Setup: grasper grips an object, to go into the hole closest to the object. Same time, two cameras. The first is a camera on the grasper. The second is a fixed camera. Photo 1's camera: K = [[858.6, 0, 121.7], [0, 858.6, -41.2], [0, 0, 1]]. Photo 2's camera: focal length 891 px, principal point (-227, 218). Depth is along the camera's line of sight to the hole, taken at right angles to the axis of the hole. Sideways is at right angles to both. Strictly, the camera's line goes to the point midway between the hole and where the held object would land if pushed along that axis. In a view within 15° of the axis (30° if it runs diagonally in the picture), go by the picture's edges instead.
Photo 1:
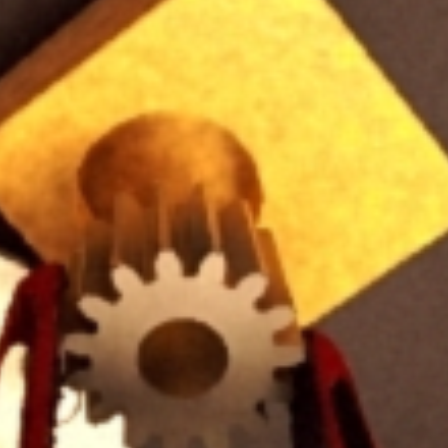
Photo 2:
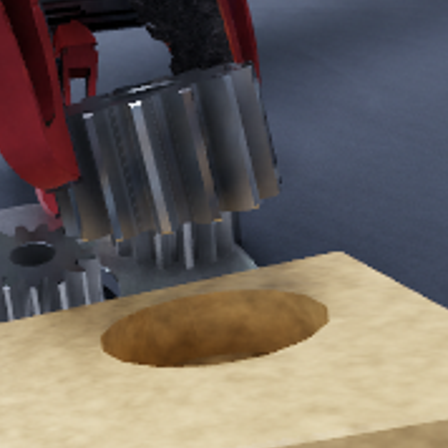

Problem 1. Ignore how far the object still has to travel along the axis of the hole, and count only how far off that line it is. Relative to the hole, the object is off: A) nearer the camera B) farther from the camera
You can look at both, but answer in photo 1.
B

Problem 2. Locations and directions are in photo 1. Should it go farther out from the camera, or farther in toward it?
Farther in toward the camera, 2.6 mm.

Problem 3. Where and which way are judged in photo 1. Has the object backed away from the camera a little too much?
Yes
